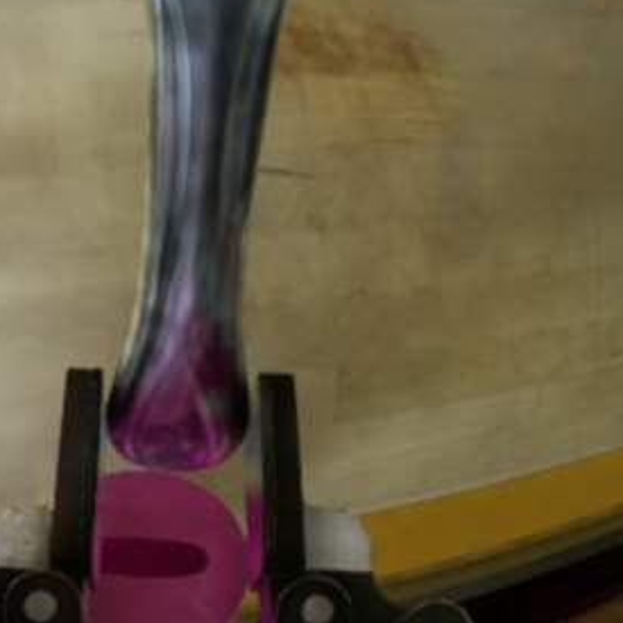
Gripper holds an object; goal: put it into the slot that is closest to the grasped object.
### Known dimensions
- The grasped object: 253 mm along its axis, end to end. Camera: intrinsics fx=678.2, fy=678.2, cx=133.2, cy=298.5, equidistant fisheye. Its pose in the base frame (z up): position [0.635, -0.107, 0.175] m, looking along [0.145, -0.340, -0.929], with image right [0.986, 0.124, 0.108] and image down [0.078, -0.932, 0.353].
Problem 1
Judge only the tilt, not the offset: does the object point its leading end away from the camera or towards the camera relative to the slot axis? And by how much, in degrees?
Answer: away, 14.5 deg
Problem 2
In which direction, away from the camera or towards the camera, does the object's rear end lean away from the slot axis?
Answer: towards
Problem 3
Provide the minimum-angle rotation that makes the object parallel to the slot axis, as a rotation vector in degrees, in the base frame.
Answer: [-14, -1, -2]
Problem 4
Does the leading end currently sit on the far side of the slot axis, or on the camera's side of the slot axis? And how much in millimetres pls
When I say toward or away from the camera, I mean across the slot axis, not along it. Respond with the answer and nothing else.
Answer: far side, 13 mm
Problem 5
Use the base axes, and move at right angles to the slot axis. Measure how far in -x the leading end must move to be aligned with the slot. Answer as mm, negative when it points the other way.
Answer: +7
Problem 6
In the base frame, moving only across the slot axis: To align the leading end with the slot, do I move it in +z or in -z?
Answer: +z
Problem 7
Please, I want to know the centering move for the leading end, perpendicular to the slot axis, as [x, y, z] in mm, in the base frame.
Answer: [-7.3, -5.5, 11.4]
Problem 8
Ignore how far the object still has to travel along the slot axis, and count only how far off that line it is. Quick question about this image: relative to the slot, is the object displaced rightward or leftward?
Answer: It's displaced rightward.
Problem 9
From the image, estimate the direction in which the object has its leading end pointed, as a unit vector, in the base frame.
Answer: [0.17, -0.80, -0.57]
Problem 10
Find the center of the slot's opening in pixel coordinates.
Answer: (141, 557)
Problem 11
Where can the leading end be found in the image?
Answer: (172, 463)
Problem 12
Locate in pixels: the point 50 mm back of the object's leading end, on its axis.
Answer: (185, 354)
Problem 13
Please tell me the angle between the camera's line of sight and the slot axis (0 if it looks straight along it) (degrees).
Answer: 26.9 deg
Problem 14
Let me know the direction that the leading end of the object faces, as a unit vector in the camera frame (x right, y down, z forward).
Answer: [0.01, 0.56, 0.83]
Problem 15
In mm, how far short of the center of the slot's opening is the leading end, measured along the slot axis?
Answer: 21 mm
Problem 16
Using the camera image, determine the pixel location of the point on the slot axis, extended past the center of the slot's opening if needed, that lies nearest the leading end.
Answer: (142, 512)
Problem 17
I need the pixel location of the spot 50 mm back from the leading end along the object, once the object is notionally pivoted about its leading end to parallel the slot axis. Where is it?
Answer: (185, 295)
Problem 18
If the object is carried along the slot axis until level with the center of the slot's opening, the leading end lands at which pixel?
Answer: (167, 511)
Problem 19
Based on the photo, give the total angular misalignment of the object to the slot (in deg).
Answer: 14.5 deg
